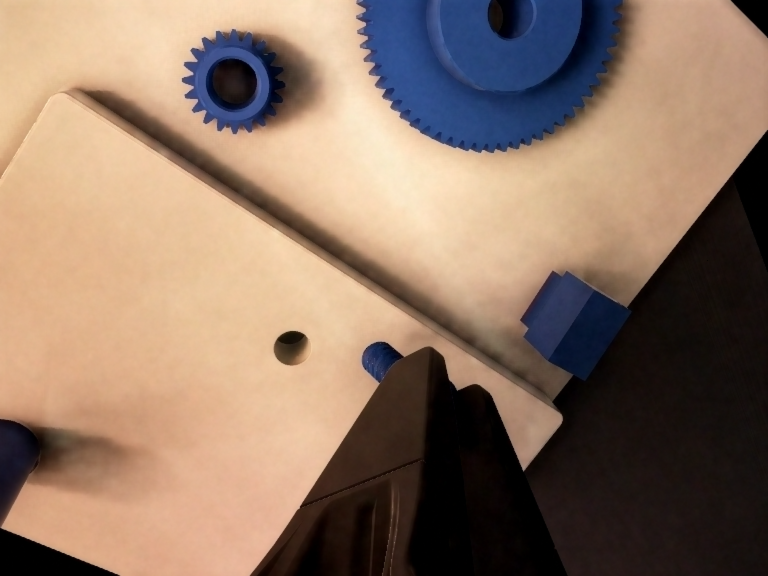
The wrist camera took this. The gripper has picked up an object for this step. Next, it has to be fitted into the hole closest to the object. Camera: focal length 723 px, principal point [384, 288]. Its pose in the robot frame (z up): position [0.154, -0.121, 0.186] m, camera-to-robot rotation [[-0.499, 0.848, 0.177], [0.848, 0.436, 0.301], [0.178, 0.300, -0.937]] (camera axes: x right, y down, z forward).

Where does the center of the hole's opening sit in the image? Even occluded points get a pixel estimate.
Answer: [292, 348]
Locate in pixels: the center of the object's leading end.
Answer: [376, 356]
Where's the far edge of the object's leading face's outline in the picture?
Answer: [380, 371]
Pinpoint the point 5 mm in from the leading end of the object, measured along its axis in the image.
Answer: [385, 364]
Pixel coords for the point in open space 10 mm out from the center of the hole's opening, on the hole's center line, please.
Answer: [295, 364]
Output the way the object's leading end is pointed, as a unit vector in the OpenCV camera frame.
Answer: [-0.41, -0.28, 0.87]
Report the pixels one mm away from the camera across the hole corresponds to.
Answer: 3.8
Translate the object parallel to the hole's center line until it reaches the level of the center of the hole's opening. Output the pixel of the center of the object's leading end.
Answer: [369, 339]
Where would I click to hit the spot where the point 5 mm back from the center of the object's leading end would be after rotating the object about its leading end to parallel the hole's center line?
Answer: [380, 365]
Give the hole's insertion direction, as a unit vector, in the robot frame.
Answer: [0.00, 0.00, -1.00]
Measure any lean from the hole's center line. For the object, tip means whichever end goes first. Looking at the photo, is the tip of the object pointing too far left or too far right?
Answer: It's pointing too far left.
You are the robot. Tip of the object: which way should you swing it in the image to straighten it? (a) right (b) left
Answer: a
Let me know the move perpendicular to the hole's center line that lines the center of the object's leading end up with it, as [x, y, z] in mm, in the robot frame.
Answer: [10.6, -15.9, 0.0]
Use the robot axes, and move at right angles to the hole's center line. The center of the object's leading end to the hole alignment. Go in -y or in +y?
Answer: -y
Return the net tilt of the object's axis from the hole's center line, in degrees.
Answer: 14°
